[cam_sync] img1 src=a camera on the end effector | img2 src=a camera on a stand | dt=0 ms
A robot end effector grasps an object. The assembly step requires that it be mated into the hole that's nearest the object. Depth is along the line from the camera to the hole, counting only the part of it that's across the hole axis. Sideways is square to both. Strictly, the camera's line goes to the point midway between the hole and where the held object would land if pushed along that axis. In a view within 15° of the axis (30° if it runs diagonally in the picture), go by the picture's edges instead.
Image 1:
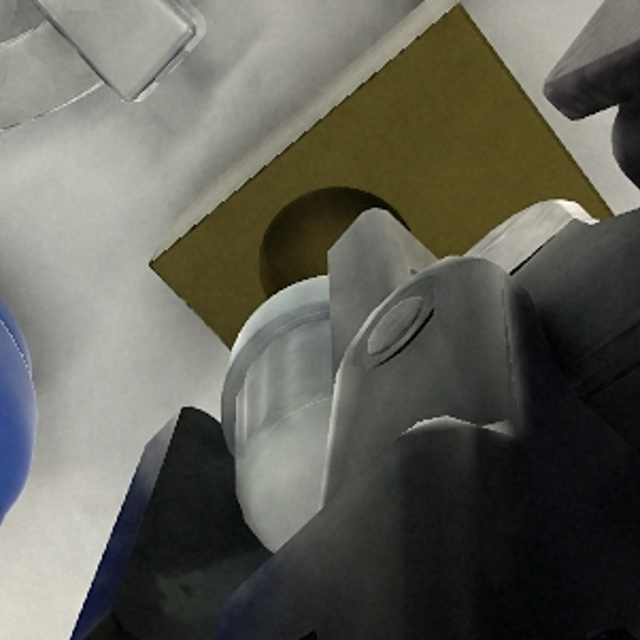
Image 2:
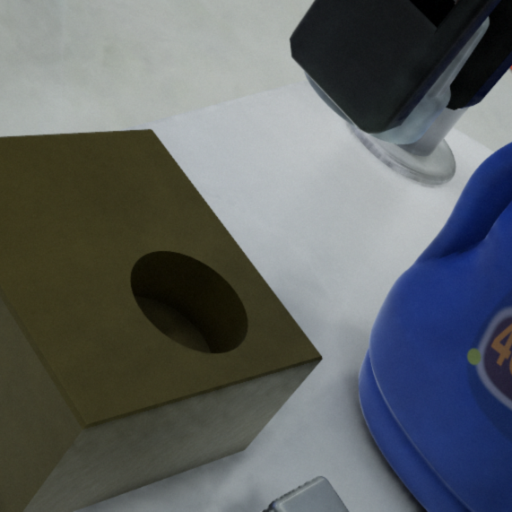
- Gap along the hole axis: 60.0 mm
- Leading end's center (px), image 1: (342,381)
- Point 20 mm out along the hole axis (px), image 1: (340,307)
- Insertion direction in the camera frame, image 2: [-0.51, 0.70, 0.49]
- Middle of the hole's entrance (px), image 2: (190,300)
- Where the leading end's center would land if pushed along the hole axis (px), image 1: (336,230)

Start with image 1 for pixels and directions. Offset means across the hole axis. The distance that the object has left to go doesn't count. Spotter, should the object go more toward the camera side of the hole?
No

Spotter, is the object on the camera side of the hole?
Yes
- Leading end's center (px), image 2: (361,94)
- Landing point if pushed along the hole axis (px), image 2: (190,322)
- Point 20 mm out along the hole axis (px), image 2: (241,231)
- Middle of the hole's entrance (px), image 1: (338,265)
